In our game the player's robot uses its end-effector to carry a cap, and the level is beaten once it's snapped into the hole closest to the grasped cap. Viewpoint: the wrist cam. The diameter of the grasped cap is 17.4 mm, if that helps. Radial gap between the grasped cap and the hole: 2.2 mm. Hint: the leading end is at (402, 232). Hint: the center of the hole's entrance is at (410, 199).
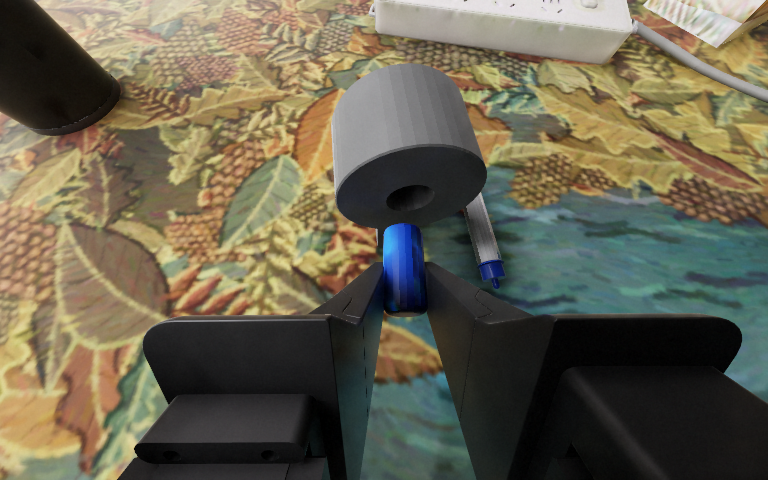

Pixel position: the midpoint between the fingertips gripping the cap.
(399, 273)
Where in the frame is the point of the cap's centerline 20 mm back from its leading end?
(404, 274)
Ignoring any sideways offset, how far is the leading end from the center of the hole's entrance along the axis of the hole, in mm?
13.0 mm
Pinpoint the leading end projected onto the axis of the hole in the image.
(414, 225)
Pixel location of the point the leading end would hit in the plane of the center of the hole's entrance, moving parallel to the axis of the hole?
(398, 207)
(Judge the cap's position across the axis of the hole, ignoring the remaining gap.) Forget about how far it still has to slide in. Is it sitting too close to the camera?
No
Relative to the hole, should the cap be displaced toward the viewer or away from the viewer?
Toward the viewer
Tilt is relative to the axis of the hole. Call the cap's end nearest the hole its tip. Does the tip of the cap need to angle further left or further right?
Further left
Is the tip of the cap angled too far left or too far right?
Too far right
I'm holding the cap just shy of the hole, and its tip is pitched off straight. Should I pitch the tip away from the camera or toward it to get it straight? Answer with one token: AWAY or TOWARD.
TOWARD
